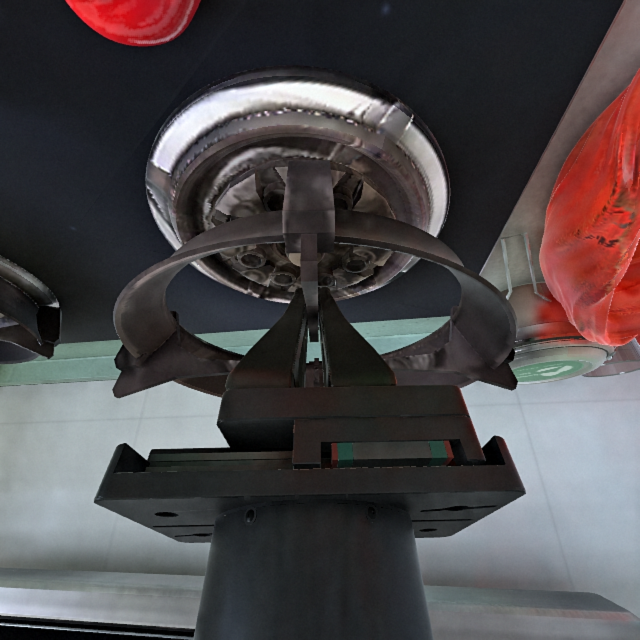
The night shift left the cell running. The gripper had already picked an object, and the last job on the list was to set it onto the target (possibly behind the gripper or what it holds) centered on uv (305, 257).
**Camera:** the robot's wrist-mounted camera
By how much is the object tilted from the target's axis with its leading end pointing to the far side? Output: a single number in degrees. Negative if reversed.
1
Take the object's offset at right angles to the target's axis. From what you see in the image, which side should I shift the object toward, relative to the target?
The left
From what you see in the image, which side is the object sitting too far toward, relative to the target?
The right
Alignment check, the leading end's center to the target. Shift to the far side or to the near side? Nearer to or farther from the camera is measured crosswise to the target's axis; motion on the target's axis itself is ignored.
near side
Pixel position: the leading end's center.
(314, 307)
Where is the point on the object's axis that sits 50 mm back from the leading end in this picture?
(315, 372)
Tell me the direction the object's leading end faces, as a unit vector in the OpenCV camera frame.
[-0.02, -0.89, 0.46]
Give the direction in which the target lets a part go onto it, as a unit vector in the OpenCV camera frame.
[-0.01, -0.89, 0.45]
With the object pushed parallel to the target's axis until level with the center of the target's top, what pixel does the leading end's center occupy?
(314, 259)
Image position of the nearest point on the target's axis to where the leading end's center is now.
(304, 306)
